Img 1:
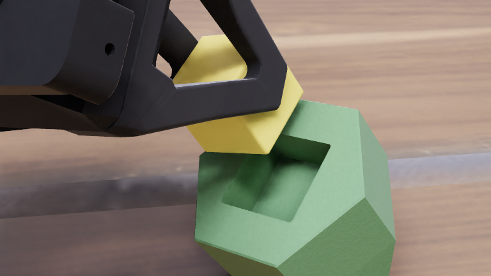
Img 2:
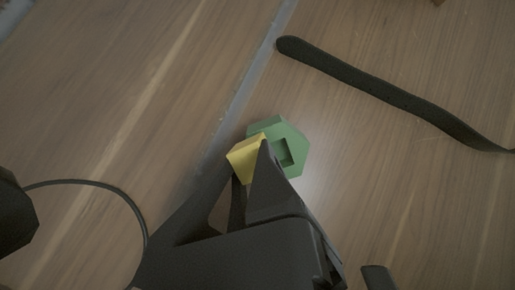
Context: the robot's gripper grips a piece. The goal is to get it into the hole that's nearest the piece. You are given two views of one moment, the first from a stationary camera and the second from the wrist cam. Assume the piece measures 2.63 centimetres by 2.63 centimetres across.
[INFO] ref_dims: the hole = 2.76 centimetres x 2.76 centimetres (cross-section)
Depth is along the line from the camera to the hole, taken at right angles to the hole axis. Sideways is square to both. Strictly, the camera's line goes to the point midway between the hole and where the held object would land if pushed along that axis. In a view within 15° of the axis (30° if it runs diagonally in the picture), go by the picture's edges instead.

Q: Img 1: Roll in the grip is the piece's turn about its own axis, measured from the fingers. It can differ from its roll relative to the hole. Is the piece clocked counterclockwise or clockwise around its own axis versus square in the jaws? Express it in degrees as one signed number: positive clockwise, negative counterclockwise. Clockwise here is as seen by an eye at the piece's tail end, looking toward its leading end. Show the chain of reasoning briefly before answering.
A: Across its leading end, its midline runs from (236, 154) to (272, 92)
Square in the fingers, that would run from (235, 154) to (273, 92)
So it's rolled about 1° counterclockwise
So: -1
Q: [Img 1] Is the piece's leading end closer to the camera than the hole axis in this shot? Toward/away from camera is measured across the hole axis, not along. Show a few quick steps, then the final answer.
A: Img 1: leading end at (254, 122), hole at (275, 173)
Img 2: leading end at (256, 151), hole at (275, 156)
Let g be the gap along the axis, d the offset away from img 1's camera, and s the offset to the right in img 1
s ≈ 5.1 mm
In img 1 it looks 16.5 mm out along the axis: 0.67 g + 0.74 d - 0.01 s = 16.5
In img 2 it looks -14.7 mm across the axis (right is positive): -0.95 d + 0.31 s = -14.7
Solving: g = 5.8 mm, d = 17.1 mm
So: no
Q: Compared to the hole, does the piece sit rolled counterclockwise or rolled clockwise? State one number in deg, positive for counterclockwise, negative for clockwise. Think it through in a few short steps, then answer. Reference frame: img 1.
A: Across its leading end, its midline runs from (236, 154) to (272, 92)
Matched to the hole, that would run from (232, 154) to (276, 92)
So it's rolled about 6° counterclockwise
So: 6
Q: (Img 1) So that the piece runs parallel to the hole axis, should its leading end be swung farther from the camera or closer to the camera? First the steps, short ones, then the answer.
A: If it were straight, the piece would be seen about 46° from end-on
It's seen about 55° from end-on
Its tail end leans 55 - 46 = 9° farther from the camera, so its leading end points closer to the camera
So: farther
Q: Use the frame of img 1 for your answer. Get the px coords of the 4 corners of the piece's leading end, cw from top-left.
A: (242, 92), (305, 91), (269, 155), (204, 153)
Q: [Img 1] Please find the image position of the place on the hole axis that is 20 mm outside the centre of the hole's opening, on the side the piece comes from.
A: (245, 137)
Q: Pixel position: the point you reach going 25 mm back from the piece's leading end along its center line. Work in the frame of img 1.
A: (215, 66)
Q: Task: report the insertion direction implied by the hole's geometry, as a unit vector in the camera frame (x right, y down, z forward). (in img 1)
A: [0.45, 0.55, 0.70]
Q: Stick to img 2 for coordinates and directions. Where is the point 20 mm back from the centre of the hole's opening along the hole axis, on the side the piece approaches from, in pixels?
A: (276, 168)
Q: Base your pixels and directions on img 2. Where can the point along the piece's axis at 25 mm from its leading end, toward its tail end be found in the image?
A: (250, 164)
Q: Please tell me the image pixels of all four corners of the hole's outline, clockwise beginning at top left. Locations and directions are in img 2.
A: (254, 148), (284, 137), (294, 164), (265, 173)
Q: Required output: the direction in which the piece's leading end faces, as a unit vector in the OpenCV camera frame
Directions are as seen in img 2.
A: [0.17, -0.32, 0.93]
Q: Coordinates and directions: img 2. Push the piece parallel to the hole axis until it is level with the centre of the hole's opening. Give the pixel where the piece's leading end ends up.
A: (256, 148)
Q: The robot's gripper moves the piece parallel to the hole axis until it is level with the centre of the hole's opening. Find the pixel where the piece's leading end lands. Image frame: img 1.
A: (262, 132)
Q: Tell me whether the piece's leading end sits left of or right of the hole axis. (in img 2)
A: left
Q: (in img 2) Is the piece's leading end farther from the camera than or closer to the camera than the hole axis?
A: closer
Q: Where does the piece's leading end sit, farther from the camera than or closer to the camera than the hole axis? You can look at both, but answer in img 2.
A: closer
